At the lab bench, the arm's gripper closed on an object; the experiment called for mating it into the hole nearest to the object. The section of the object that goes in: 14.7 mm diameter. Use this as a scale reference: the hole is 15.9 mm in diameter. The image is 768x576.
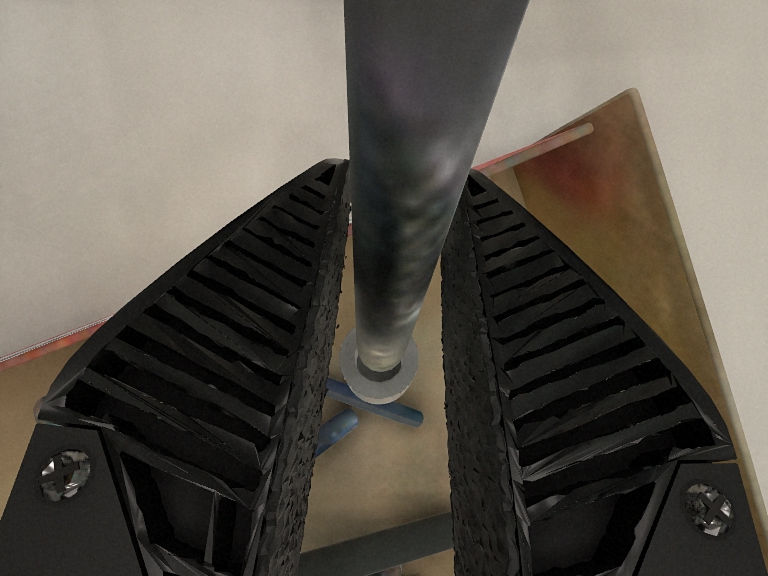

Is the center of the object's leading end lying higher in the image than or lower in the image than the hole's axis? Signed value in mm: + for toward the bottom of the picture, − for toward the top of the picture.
0

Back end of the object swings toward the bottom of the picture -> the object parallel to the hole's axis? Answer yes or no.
yes

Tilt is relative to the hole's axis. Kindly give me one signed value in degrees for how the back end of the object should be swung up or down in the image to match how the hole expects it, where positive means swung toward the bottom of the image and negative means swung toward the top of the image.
+5.2°

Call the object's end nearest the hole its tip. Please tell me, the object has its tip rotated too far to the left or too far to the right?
Too far to the left.

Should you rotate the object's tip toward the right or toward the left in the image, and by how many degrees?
Toward the right, 2.0°
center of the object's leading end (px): (380, 350)
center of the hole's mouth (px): (379, 357)
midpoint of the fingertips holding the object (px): (398, 175)
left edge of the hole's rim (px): (354, 357)
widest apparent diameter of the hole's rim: 49 px
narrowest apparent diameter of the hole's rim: 48 px
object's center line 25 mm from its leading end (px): (384, 323)
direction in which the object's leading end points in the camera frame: [-0.05, 0.40, 0.91]
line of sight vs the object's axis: 15.7°

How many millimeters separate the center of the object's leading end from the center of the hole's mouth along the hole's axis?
Unclear when looking along the axis: about 7 to 22 mm. A side view would settle it.
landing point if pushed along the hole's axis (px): (380, 356)
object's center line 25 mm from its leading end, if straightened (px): (381, 332)
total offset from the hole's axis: 1 mm
